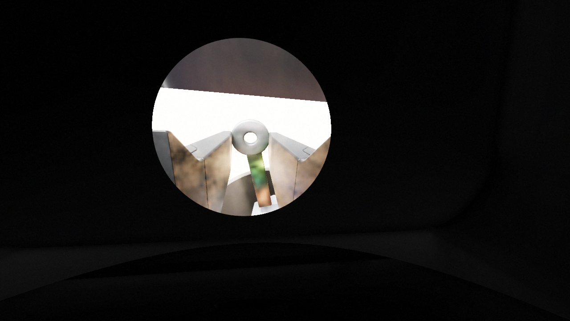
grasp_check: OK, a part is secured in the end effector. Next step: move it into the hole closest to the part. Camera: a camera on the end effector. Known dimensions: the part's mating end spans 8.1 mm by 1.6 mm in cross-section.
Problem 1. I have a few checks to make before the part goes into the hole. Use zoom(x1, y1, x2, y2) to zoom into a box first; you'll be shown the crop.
zoom(210, 140, 310, 240)
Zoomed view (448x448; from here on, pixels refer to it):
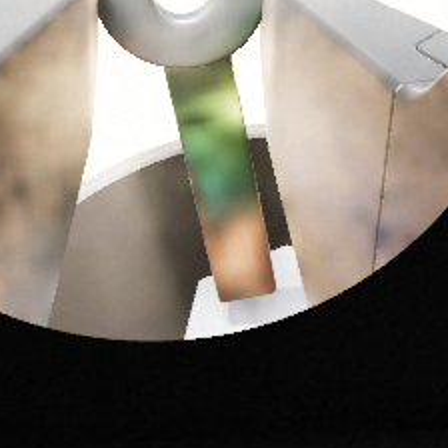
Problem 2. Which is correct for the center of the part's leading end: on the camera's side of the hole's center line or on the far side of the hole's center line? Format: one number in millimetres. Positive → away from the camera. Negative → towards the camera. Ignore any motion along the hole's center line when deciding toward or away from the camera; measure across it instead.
2.4
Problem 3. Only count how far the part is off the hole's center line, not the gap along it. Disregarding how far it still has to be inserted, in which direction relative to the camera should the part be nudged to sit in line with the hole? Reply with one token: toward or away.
toward
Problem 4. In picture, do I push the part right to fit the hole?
Yes
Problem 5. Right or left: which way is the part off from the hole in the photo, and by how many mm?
Left, 3.7 mm
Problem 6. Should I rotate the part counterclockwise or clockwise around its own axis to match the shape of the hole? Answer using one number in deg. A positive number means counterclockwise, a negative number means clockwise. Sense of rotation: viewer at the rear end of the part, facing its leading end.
-10.4
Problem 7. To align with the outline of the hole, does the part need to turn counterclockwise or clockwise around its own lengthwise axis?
clockwise
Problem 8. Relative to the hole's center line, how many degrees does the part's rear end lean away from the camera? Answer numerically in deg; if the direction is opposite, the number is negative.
-3.0
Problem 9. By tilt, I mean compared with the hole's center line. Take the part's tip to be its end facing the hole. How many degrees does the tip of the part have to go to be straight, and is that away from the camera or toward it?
3.0°, toward the camera
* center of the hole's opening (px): [278, 305]
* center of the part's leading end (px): [248, 297]
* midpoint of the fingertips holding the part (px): [166, 9]
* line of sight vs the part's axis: 50.3°
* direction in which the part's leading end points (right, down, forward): [0.13, 0.86, 0.49]
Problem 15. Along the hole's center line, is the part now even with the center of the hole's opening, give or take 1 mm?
yes
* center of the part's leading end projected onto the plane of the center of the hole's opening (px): [249, 300]
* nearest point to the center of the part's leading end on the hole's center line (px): [277, 302]
